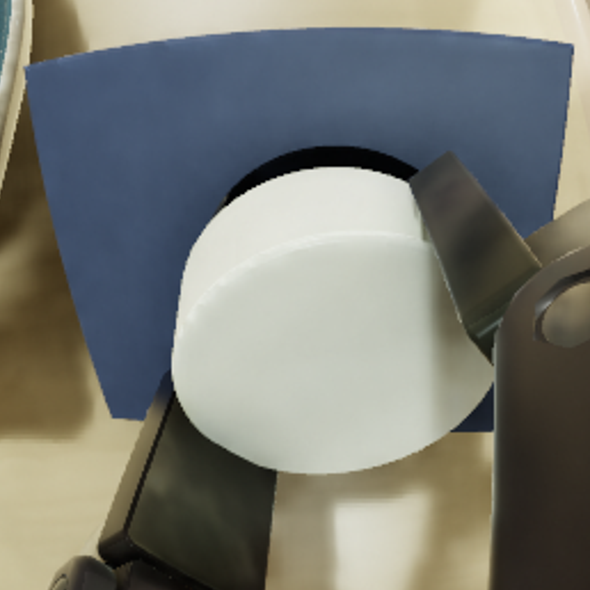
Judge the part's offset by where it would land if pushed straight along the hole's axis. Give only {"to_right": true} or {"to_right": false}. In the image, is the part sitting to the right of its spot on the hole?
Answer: {"to_right": false}
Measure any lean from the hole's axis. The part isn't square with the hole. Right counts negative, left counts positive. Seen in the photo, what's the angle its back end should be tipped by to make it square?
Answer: 12°
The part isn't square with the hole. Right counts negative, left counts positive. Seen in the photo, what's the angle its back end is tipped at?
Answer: -12°
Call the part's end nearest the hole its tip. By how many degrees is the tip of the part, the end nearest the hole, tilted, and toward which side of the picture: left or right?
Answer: 12° to the left
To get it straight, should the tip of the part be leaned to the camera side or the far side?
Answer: Lean it 7° to the far side.
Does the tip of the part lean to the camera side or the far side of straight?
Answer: It leans to the camera side, by 7°.
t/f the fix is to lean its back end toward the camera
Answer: true
